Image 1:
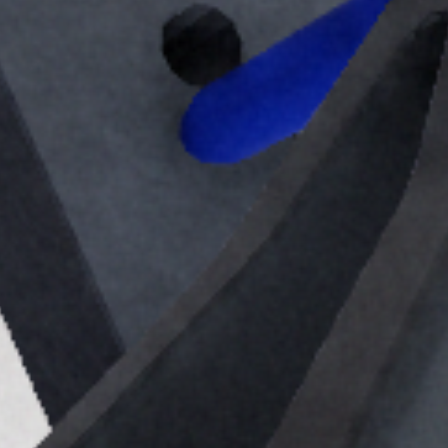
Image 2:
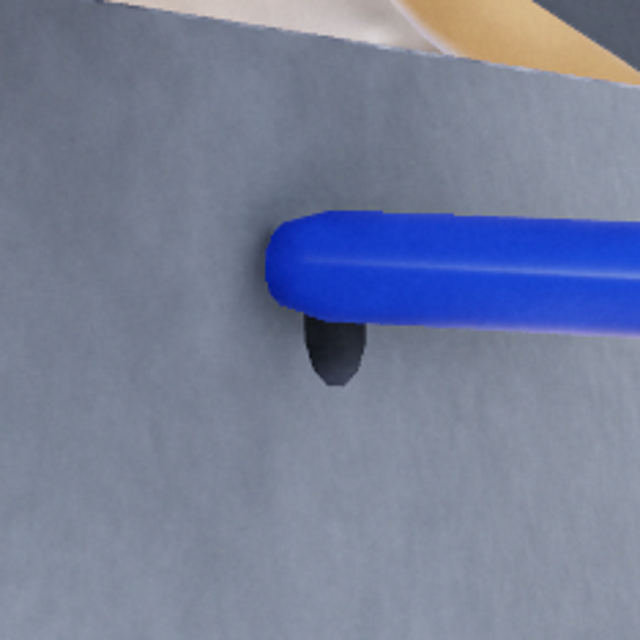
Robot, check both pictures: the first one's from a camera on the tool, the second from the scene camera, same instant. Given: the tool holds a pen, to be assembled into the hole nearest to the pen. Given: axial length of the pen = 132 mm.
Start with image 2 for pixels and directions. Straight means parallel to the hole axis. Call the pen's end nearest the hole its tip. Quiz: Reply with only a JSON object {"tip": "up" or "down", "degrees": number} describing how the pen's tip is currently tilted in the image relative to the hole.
{"tip": "up", "degrees": 4}
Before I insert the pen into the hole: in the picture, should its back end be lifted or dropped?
Lifted
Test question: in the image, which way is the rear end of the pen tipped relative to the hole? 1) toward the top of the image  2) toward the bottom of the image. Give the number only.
2
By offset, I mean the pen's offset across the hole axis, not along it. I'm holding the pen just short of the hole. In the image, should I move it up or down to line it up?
down
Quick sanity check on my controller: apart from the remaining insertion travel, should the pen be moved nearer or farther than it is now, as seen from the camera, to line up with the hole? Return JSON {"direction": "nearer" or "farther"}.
{"direction": "farther"}
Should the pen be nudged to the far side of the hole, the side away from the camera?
Yes
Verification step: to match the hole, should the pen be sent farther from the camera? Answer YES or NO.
YES
